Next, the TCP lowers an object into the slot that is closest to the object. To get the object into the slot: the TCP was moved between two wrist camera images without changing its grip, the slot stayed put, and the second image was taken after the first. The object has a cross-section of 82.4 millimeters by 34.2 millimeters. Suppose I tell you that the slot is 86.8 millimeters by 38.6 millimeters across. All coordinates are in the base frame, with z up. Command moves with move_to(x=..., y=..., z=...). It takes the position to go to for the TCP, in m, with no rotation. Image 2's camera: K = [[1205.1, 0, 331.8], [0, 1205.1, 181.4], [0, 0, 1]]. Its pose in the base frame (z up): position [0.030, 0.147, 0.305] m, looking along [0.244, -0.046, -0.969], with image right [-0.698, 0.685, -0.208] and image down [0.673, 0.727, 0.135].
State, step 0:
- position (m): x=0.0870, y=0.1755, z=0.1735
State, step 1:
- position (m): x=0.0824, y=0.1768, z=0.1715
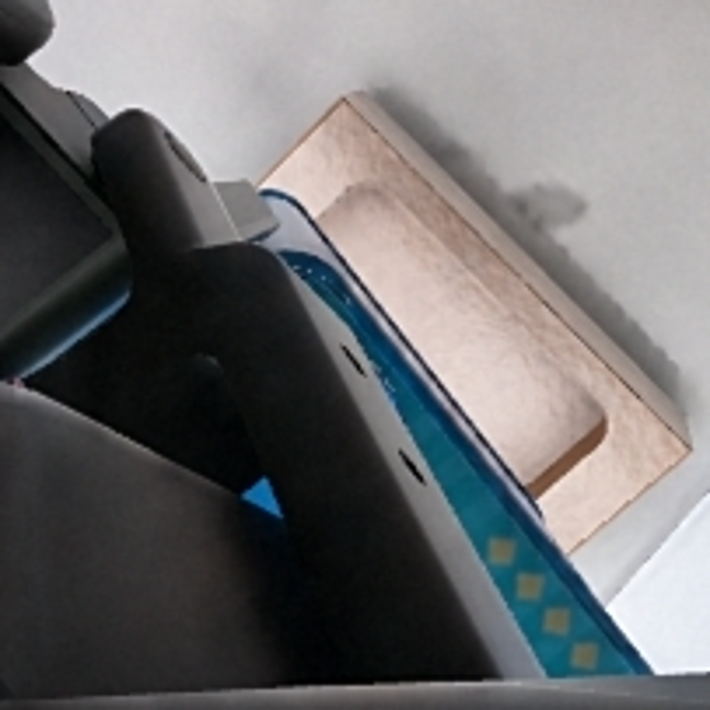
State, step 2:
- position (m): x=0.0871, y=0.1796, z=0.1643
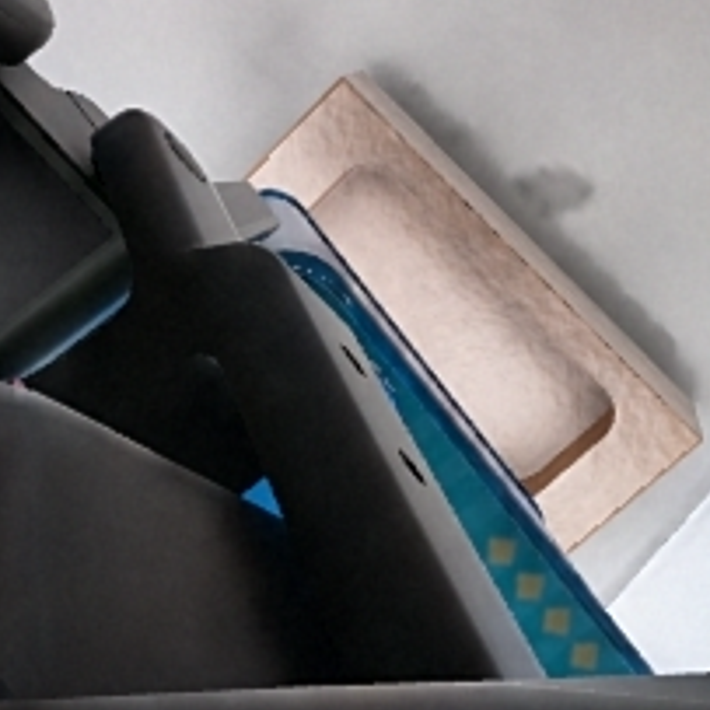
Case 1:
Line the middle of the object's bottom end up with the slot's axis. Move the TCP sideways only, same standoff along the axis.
move_to(x=0.0857, y=0.1891, z=0.1643)
